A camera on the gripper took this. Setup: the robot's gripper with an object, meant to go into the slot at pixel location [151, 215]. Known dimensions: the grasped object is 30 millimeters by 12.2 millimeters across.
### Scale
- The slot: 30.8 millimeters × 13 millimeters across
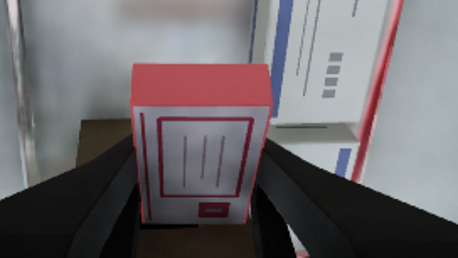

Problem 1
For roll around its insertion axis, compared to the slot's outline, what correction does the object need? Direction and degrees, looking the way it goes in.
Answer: Counterclockwise 5°

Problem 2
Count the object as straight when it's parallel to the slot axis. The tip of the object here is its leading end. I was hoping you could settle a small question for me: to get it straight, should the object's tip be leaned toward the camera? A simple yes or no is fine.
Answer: Yes

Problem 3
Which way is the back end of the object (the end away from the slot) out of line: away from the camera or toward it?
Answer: Toward it

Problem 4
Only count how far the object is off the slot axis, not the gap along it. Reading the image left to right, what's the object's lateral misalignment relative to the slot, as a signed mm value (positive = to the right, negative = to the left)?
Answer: +12.4 mm
